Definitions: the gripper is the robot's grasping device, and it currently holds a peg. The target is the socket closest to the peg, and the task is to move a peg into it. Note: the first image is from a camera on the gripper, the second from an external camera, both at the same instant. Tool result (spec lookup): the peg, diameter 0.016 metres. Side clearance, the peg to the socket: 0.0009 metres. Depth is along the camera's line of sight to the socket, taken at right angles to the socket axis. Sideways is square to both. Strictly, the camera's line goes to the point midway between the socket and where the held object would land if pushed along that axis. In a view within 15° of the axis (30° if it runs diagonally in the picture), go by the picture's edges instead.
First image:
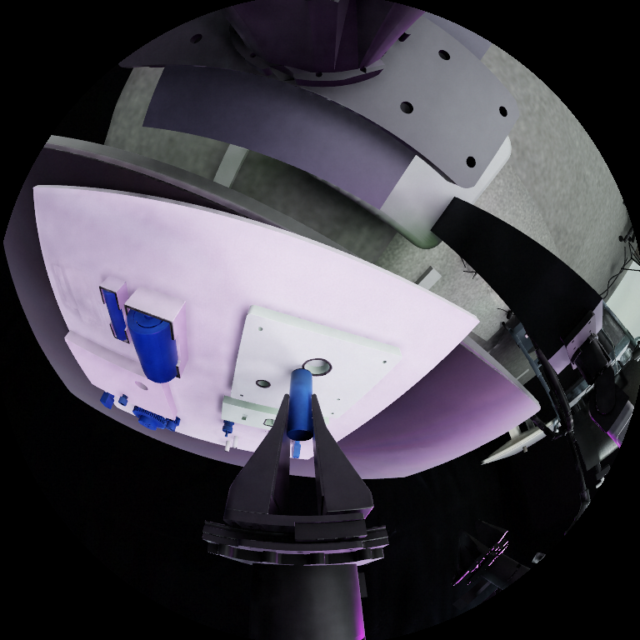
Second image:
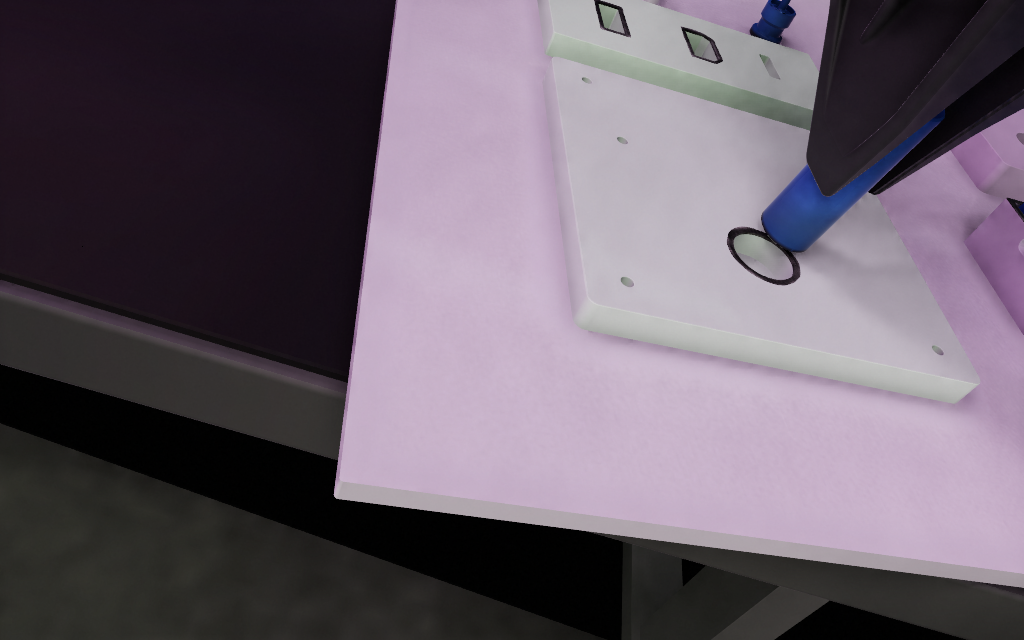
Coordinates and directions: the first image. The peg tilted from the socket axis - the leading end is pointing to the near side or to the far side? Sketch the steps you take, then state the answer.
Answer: If it were straight, the peg would be seen about 55° from end-on
It's seen about 47° from end-on
Its rear end leans 55 - 47 = 8° to the near side, so its leading end points to the far side
Answer: far side
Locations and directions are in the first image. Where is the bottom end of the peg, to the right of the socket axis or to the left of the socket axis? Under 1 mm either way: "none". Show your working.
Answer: Leading end at (301, 375), socket at (317, 367)
Gap along the axis ≈ 2.4 mm
Pushed straight in, it lands at (301, 372)
Its miss has a component of 15.4 px left
Scale that way ≈ 1.37 px/mm
Offset = 15.4 / 1.37 = 11.2 mm
Answer: left
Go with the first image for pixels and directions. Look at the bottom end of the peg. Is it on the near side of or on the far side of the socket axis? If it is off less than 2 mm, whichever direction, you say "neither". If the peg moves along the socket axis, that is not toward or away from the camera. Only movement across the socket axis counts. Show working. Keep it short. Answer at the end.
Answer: The first image: leading end at (301, 375), socket at (317, 367)
The second image: leading end at (784, 230), socket at (764, 255)
Let g be the gap along the axis, d the offset away from the first image's camera, and s the offset to the right in the first image
s ≈ -11.2 mm
In the first image it looks 5.7 mm out along the axis: 0.8 g + 0.6 d + 0.03 s = 5.7
In the second image it looks 0.5 mm across the axis (right is positive): -0.84 d - 0.55 s = 0.5
Solving: g = 2.5 mm, d = 6.7 mm
Answer: far side
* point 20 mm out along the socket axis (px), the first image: (317, 391)
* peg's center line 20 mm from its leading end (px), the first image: (300, 396)
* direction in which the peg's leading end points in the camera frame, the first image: [-0.04, -0.55, 0.84]
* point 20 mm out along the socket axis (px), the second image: (806, 199)
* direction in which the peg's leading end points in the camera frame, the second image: [-0.35, 0.54, 0.76]
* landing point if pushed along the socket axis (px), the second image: (780, 236)
